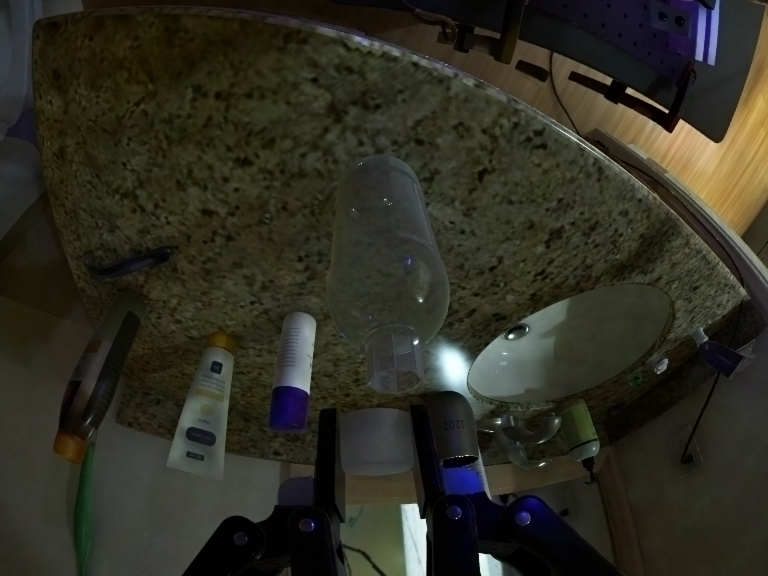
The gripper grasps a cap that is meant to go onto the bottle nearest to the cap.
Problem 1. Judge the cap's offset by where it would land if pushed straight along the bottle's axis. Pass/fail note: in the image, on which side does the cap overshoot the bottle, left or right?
Left
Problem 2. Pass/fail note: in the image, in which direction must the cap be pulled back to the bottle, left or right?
Right
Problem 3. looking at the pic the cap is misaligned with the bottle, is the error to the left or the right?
to the left
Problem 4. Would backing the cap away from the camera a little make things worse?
Yes
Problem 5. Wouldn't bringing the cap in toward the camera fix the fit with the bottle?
Yes
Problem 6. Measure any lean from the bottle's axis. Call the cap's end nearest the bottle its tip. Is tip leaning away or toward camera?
toward
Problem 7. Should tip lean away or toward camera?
away
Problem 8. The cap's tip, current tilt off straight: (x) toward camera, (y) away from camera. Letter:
x
